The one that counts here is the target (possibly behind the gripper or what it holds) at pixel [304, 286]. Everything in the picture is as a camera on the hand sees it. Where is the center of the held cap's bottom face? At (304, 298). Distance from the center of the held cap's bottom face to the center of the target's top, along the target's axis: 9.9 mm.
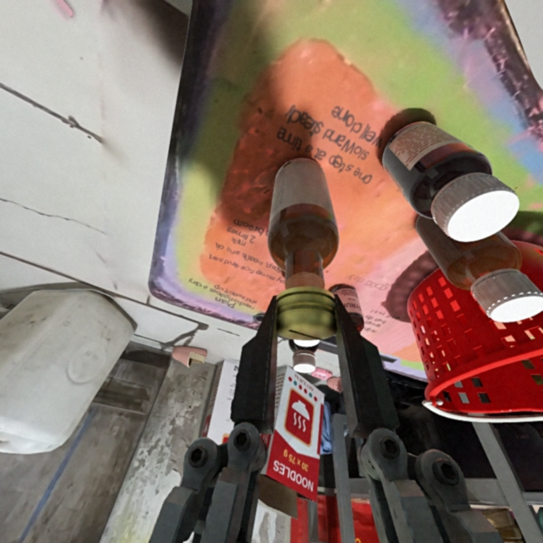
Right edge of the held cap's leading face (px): (334, 298)
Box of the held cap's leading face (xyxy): [276, 285, 334, 309]
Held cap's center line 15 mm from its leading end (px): (305, 326)
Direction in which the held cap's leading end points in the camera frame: [0.04, -0.86, 0.51]
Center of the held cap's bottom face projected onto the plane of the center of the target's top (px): (304, 284)
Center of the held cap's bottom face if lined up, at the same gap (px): (305, 300)
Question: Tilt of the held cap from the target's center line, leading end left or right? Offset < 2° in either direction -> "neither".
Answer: neither
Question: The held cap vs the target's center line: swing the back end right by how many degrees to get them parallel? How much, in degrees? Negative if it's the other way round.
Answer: 0.6
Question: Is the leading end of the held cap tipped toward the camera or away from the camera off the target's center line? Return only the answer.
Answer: Toward
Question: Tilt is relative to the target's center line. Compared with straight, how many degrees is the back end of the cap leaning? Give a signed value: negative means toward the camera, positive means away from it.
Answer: +14.1°
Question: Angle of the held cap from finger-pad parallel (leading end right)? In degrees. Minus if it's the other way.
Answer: 0.5
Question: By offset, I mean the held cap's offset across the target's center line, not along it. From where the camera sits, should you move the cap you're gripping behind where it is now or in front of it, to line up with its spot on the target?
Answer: Behind
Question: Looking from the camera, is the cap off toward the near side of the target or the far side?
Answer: Near side
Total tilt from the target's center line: 14.1°
